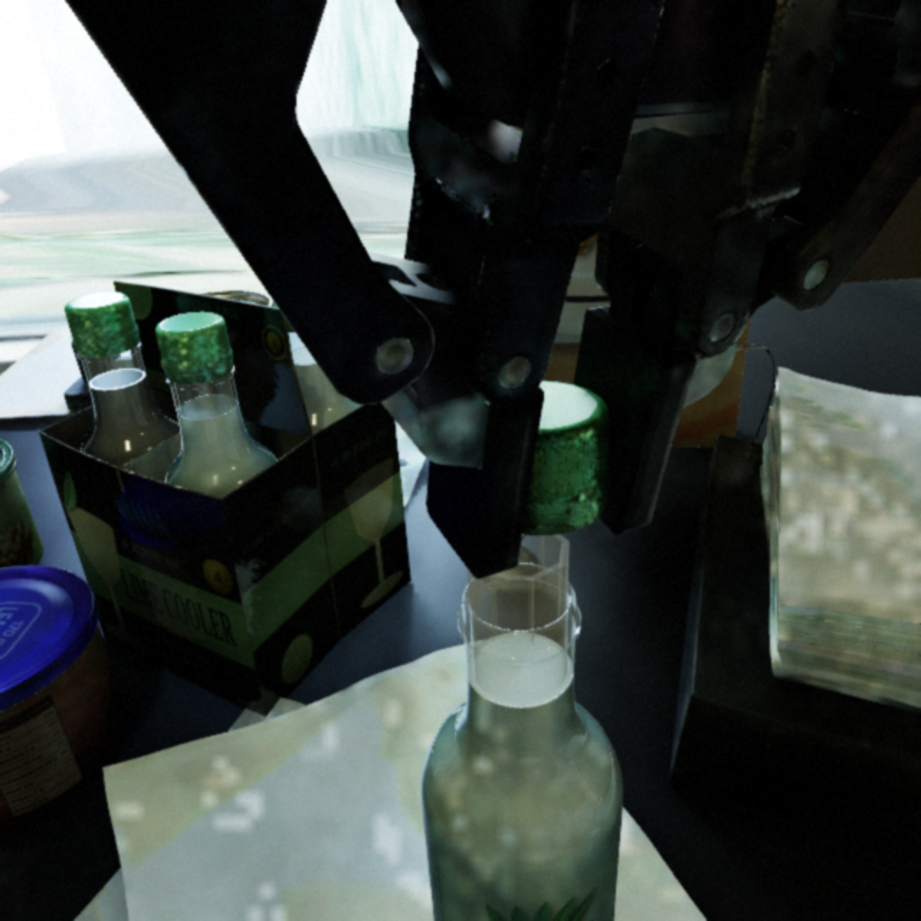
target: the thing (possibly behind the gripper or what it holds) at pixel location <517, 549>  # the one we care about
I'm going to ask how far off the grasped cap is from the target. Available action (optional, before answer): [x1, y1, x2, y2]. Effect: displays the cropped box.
[450, 370, 730, 650]
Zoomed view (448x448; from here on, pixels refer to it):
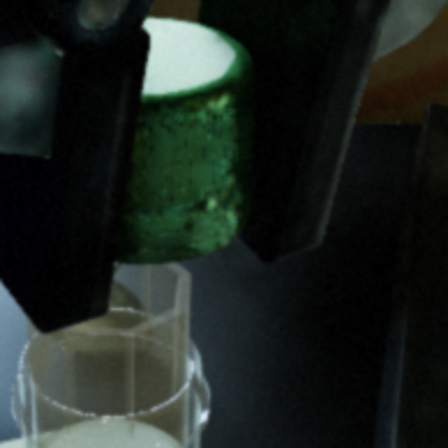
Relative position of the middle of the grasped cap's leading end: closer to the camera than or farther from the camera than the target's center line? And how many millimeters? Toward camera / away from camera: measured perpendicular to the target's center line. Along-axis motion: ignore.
Closer, 0.9 mm
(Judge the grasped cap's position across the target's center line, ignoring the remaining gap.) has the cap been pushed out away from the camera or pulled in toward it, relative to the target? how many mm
pulled in toward the camera, 0.9 mm
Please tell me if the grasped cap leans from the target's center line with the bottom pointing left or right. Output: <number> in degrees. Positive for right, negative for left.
0
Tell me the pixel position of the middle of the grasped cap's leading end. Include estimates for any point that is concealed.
[142, 208]
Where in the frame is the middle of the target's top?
[107, 286]
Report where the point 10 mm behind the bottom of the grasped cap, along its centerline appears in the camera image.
[142, 133]
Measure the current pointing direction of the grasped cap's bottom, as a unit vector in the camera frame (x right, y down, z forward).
[0.05, 0.89, 0.46]
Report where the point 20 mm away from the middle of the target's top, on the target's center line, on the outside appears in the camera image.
[106, 145]
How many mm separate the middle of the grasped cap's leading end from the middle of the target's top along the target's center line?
11.9 mm
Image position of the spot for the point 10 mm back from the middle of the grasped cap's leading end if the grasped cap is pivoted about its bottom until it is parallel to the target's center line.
[142, 134]
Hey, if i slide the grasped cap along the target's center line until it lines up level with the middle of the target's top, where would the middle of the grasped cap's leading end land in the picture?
[142, 290]
